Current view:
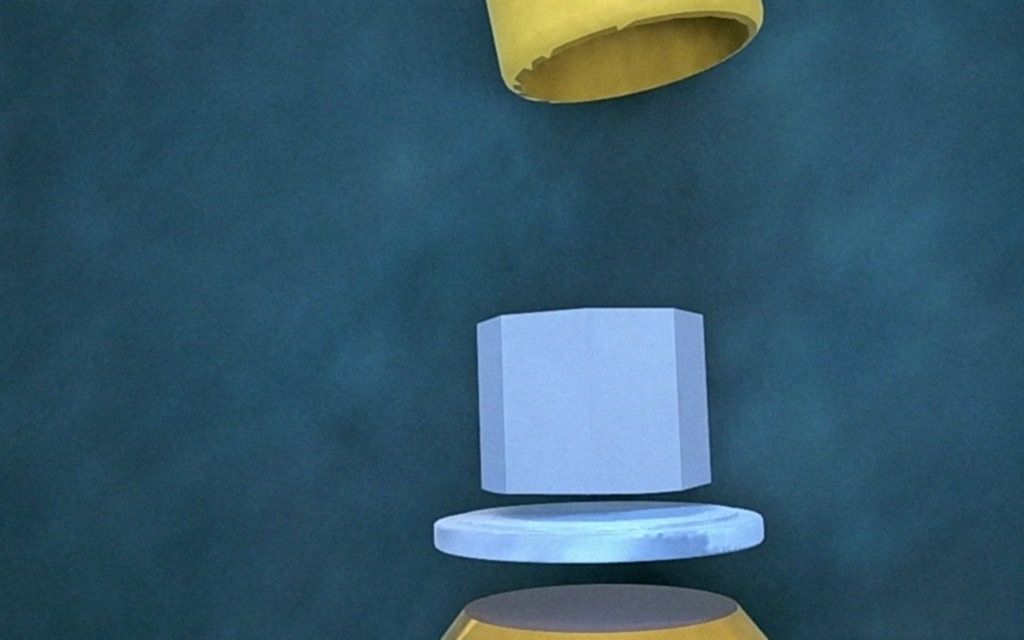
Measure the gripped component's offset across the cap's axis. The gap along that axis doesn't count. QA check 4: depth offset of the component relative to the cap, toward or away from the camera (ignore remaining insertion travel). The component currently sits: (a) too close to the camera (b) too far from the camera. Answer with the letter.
a

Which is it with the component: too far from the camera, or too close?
Too close to the camera, 3.0 mm.

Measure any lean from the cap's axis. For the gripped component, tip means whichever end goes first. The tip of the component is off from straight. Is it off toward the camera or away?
away

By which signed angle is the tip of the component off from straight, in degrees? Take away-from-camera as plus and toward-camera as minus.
+3°

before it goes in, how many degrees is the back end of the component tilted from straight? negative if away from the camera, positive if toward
+3°

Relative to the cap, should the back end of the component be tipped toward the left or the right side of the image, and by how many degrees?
Toward the right side, 10 degrees

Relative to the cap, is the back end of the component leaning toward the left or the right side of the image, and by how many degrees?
Toward the left side, 10 degrees

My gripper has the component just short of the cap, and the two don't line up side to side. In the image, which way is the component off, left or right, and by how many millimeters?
Left, 10.6 mm

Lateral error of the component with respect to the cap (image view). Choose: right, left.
Left
